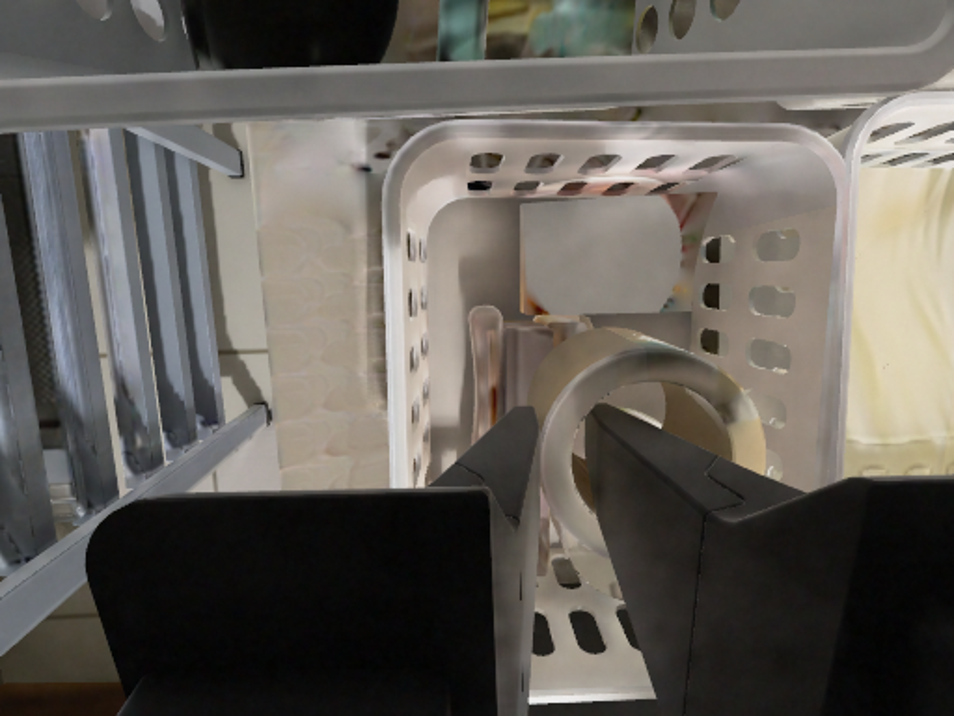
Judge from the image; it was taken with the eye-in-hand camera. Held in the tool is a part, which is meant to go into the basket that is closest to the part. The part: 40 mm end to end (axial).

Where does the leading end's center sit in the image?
(607, 408)

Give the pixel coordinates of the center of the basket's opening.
(617, 434)

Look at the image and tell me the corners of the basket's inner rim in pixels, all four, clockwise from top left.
(396, 135), (848, 140), (800, 682), (409, 699)

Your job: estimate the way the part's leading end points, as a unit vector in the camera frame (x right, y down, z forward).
[0.03, -0.14, 0.99]

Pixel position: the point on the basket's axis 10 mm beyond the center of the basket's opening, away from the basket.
(628, 445)

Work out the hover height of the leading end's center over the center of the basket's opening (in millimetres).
13.1 mm

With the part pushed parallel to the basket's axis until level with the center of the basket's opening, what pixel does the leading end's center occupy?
(594, 396)

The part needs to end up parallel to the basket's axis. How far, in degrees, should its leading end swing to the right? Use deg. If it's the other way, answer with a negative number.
-5

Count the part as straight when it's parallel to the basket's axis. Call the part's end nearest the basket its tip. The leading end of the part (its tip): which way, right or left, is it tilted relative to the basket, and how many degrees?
Right, 5°

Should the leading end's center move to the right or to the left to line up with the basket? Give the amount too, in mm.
Right, 6.6 mm

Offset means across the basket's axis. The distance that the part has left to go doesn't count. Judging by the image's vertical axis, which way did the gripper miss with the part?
Up

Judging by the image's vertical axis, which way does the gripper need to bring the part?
Down
